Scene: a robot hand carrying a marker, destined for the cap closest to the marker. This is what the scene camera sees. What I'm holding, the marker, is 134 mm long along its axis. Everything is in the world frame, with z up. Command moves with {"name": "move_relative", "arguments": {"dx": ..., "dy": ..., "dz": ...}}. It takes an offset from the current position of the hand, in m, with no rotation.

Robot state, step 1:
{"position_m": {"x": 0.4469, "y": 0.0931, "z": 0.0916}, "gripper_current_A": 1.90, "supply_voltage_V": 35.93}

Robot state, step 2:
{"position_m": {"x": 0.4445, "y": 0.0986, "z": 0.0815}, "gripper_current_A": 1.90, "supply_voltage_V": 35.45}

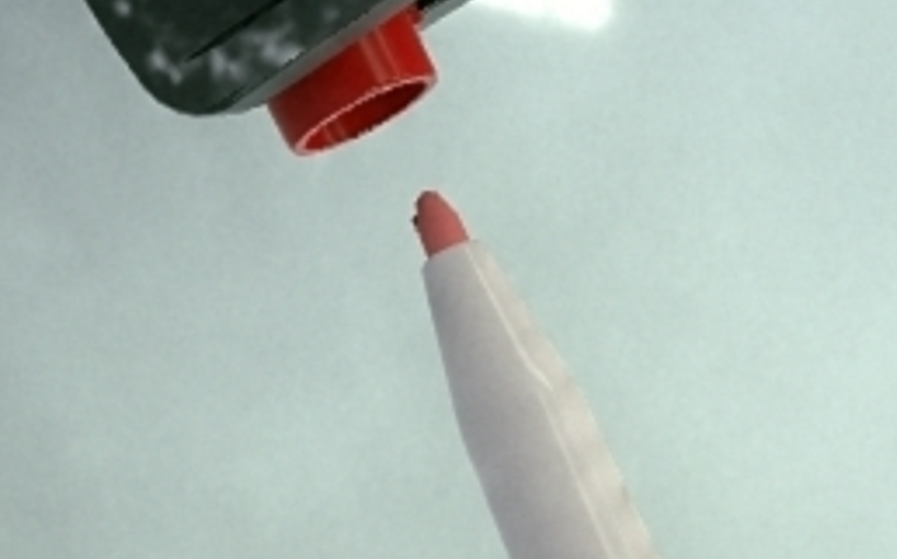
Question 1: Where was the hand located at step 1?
{"x": 0.4469, "y": 0.0931, "z": 0.0916}
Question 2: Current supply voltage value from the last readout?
35.45 V
